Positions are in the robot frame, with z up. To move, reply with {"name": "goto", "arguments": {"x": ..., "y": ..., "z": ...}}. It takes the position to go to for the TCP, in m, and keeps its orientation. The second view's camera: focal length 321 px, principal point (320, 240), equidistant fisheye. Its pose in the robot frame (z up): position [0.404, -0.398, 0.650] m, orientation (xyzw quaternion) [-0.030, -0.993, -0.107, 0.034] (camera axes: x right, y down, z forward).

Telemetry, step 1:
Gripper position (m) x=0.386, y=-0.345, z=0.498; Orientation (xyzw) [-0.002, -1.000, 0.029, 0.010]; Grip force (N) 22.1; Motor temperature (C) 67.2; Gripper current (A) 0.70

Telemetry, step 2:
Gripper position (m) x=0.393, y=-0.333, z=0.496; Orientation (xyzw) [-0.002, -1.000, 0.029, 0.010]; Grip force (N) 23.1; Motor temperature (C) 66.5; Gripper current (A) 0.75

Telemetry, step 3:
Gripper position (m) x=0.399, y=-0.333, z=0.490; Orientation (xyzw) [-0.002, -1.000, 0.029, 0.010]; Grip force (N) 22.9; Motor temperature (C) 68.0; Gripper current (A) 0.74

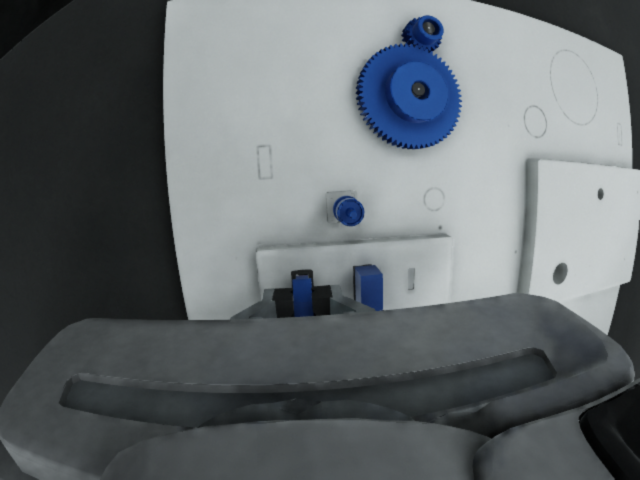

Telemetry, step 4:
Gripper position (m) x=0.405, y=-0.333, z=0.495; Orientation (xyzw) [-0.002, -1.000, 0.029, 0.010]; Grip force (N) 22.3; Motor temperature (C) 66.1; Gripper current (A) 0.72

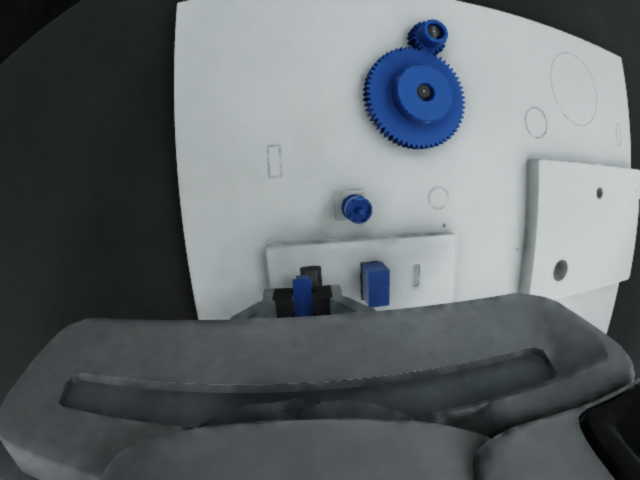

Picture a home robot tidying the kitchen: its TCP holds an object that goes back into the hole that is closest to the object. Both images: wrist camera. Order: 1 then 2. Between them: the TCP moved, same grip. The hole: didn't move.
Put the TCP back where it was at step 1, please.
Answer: {"name": "goto", "arguments": {"x": 0.386, "y": -0.345, "z": 0.498}}

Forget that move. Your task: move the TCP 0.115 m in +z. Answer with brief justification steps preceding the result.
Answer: Now at x=0.405, y=-0.333, z=0.495
Move by x=0.000, y=0.000, z=0.115
x: 0.405 + 0.000 = 0.405
y: -0.333 + 0.000 = -0.333
z: 0.495 + 0.115 = 0.610
Answer: {"name": "goto", "arguments": {"x": 0.405, "y": -0.333, "z": 0.610}}
